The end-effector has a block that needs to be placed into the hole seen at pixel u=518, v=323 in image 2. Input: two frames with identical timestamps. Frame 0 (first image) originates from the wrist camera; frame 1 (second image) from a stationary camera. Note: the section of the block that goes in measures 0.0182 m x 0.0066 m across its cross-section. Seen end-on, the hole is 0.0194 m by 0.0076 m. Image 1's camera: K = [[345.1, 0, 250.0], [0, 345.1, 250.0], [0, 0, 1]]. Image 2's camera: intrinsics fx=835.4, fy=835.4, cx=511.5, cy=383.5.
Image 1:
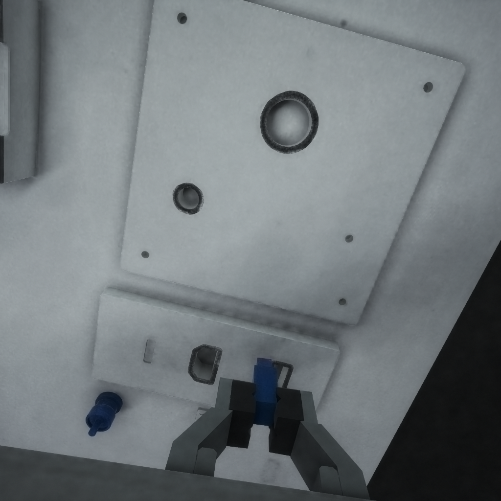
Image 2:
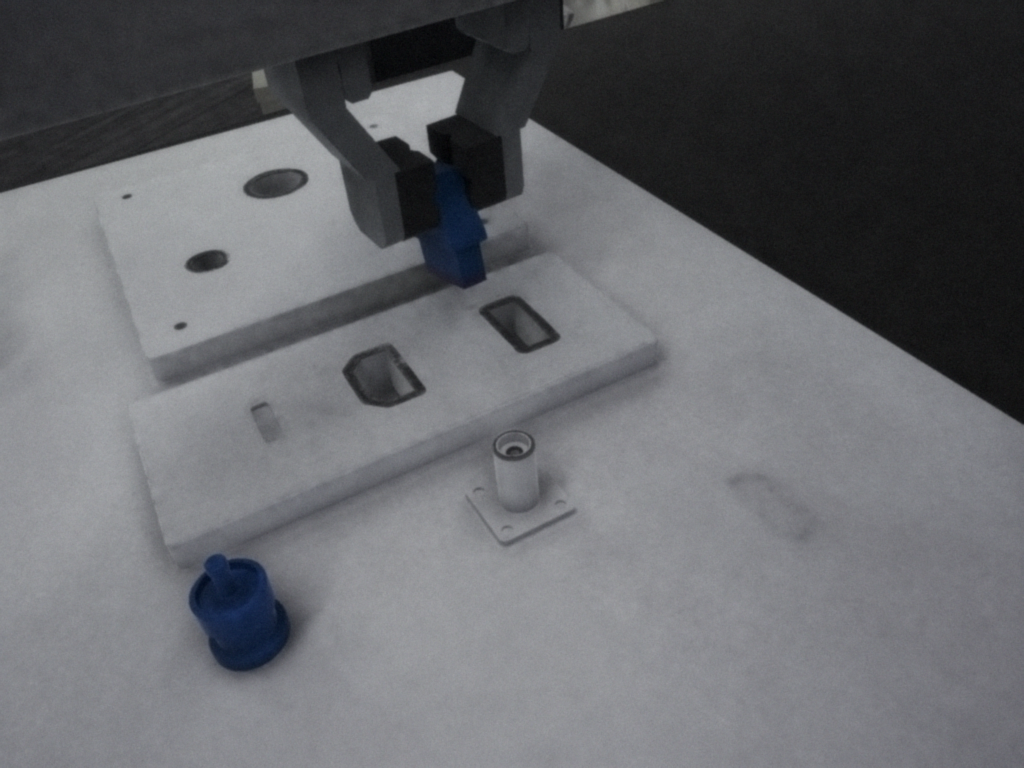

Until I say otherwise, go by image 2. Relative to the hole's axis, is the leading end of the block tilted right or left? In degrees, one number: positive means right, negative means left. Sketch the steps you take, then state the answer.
Leading end at (456, 276)
20 mm back along its center line: (438, 197)
If it were straight, that would be at (445, 202)
The difference has a component of 7.5 px left
At about 4.33 px/mm, that's 7.5 / 4.33 = 1.7 mm
Its back end leans asin(1.7 / 20) = 5° that way, so its leading end points right
So: 5
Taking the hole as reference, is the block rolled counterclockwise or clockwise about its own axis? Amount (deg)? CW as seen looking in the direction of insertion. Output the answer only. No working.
7° counterclockwise
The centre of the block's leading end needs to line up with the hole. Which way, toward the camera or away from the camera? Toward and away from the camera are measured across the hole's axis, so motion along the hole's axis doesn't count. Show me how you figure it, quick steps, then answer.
Image 2: leading end at (456, 276), hole at (518, 323)
Image 1: leading end at (261, 376), hole at (276, 381)
Let g be the gap along the axis, d the offset away from image 2's camera, and s the offset to the right in image 2
s ≈ -13.8 mm
In image 2 it looks 12.9 mm out along the axis: 0.81 g + 0.58 d + 0.02 s = 12.9
In image 1 it looks -2.2 mm out along the axis: 0.66 g - 0.56 d + 0.49 s = -2.2
Solving: g = 12.0 mm, d = 6.0 mm
So: toward
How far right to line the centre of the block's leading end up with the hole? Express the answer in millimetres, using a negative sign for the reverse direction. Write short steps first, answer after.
Leading end at (456, 276), hole at (518, 323)
Gap along the axis ≈ 12.0 mm
Pushed straight in, it lands at (462, 316)
Its miss has a component of 55.0 px left
Scale that way ≈ 3.98 px/mm
Offset = 55.0 / 3.98 = 13.8 mm
So: 13.8
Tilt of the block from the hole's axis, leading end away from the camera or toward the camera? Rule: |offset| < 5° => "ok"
toward
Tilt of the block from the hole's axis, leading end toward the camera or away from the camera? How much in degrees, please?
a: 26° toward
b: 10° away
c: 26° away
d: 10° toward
d
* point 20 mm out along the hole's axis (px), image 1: (277, 413)
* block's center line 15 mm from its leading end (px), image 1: (262, 395)
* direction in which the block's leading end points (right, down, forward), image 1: [0.01, -0.18, 0.98]
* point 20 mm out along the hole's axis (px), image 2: (512, 253)
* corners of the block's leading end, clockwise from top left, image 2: (427, 272), (449, 263), (487, 279), (464, 289)
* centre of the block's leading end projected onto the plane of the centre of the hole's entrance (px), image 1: (262, 359)
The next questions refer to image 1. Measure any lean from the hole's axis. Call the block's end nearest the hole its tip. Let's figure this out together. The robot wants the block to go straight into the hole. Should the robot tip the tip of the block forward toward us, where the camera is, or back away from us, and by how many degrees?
Forward toward us, 11 degrees.
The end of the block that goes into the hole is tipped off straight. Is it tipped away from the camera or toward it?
away
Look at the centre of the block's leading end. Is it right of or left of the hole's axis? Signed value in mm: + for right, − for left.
-6.9
